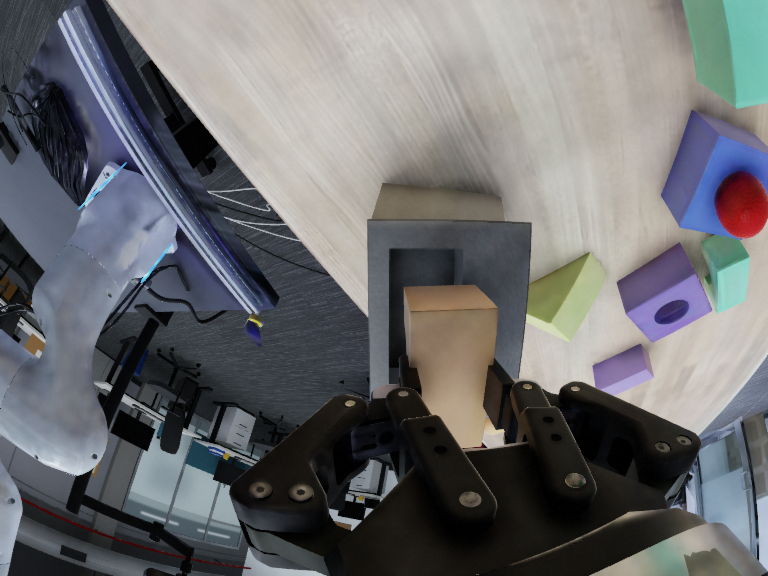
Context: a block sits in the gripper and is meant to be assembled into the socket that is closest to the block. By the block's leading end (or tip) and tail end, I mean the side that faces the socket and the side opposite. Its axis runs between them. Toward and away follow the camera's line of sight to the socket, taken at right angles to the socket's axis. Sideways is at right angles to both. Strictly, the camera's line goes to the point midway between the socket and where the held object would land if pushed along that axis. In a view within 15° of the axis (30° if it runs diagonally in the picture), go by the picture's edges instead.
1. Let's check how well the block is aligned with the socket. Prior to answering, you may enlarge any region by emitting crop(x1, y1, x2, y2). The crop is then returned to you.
crop(300, 190, 650, 540)
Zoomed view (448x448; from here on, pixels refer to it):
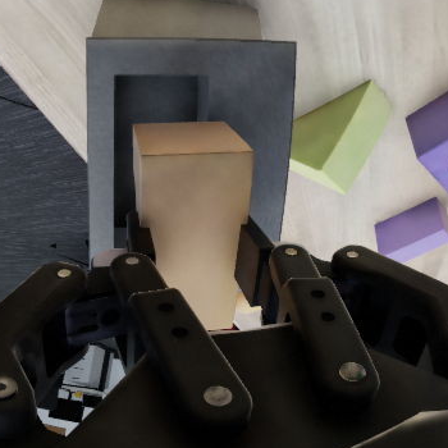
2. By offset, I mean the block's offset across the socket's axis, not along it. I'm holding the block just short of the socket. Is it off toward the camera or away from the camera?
It's off away from the camera.
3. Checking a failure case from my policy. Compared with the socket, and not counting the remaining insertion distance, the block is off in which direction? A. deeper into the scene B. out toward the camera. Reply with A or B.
A
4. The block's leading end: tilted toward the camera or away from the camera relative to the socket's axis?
Toward
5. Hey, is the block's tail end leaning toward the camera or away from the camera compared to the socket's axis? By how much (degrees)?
Away, 5°
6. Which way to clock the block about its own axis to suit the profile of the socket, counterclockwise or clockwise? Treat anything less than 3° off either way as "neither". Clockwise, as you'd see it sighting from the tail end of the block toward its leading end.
neither
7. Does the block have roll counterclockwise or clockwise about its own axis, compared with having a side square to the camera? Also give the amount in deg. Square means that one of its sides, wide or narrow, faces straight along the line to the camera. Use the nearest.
Clockwise, 19°
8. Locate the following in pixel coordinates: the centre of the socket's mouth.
(160, 166)
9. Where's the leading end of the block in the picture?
(176, 206)
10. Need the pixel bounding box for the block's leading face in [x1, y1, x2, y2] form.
[131, 120, 223, 280]
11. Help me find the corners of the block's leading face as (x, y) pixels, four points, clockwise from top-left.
(131, 122), (223, 120), (211, 275), (132, 280)
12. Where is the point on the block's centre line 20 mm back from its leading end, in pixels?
(184, 229)
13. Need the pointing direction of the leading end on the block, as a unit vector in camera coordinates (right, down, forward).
[-0.01, -0.27, 0.96]
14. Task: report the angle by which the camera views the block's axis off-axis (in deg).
28°
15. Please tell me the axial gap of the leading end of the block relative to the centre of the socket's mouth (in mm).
4.5 mm
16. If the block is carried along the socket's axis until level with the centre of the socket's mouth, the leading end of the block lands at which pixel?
(174, 202)
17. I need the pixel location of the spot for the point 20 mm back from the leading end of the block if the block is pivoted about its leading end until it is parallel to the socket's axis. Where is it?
(183, 225)
